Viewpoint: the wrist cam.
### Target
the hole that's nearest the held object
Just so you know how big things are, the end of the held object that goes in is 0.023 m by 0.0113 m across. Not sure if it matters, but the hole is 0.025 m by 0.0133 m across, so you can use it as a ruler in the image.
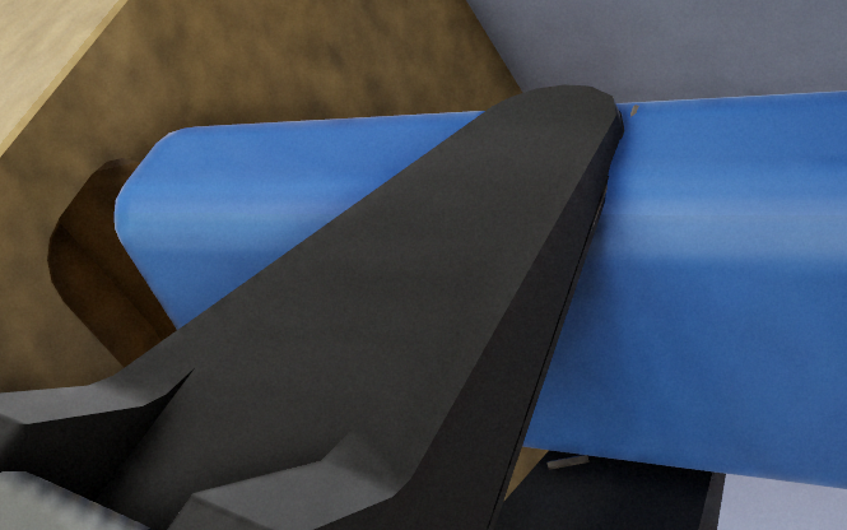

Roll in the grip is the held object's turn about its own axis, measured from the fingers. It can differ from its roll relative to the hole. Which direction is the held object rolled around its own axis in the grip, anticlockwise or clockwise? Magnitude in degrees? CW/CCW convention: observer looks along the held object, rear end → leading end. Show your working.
Across its leading end, its midline runs from (155, 319) to (217, 229)
Square in the fingers, that would run from (157, 321) to (215, 227)
So it's rolled about 3° clockwise
Answer: Clockwise, 3 deg
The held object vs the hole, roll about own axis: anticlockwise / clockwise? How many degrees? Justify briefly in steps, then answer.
Across its leading end, its midline runs from (155, 319) to (217, 229)
Matched to the hole, that would run from (156, 320) to (216, 228)
So it's rolled about 1° clockwise
Answer: Clockwise, 1 deg
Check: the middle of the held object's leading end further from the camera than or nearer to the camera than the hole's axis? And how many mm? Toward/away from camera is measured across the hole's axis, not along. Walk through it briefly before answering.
Leading end at (187, 272), hole at (175, 310)
Gap along the axis ≈ 1.6 mm
Pushed straight in, it lands at (173, 274)
Its miss has a component of 1.9 px further from the camera
Scale that way ≈ 9.62 px/mm
Offset = 1.9 / 9.62 = 0.2 mm
Answer: Further, 0.2 mm
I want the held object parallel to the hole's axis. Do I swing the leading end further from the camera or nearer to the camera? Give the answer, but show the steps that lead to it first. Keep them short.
If it were straight, the held object would be seen about 43° from end-on
It's seen about 49° from end-on
Its rear end leans 49 - 43 = 6° further from the camera, so its leading end points nearer to the camera
Answer: Further
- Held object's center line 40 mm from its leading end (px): (727, 298)
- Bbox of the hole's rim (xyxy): [48, 159, 283, 457]
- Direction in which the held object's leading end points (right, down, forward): [-0.78, 0.00, 0.63]
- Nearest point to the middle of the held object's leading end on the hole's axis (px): (189, 309)
